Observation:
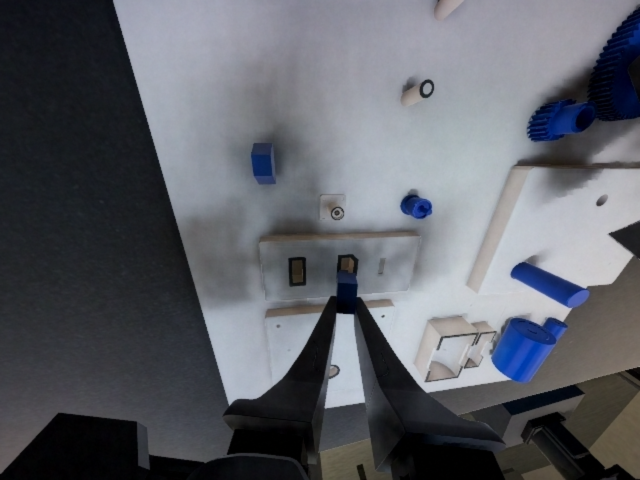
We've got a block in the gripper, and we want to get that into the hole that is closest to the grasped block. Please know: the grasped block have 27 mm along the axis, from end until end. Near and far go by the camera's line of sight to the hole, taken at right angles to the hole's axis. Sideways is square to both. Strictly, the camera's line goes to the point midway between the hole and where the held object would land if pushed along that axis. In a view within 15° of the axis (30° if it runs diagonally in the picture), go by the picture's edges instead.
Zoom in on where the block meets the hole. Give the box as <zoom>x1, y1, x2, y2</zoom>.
<zoom>300, 220, 400, 320</zoom>
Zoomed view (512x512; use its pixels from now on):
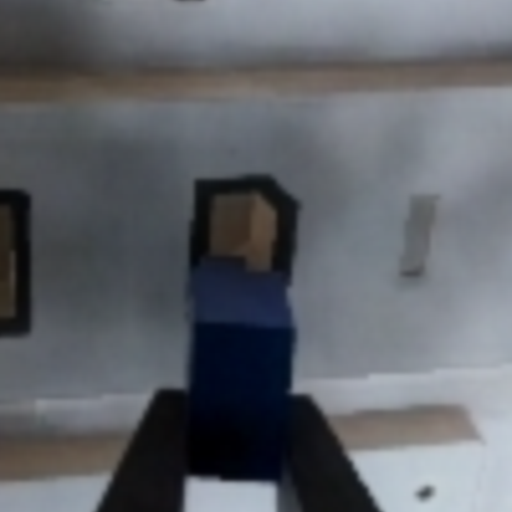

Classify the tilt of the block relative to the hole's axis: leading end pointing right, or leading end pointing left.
Right

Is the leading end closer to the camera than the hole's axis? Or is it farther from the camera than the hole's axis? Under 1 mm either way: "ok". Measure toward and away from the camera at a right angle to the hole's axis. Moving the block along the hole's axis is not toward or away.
Farther

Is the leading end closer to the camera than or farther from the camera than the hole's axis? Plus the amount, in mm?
7 mm farther

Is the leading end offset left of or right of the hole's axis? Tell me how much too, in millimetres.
6 mm left

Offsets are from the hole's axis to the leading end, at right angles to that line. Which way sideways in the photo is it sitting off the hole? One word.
left

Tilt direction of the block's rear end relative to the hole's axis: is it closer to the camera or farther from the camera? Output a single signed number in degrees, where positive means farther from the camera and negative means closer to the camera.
-14

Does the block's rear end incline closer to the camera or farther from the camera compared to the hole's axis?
Closer

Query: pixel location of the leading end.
(228, 308)

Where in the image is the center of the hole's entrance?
(242, 248)

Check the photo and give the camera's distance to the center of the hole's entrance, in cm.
14.7 cm

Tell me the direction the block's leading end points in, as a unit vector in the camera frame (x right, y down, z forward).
[0.08, -0.23, 0.97]

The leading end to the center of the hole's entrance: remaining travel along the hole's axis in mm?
3 mm

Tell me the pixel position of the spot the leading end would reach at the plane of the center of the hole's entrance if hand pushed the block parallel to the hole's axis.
(223, 297)

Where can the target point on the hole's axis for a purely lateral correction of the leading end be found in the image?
(247, 259)

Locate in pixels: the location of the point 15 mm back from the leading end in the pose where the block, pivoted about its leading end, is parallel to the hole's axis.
(257, 374)

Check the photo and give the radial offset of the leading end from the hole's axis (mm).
9
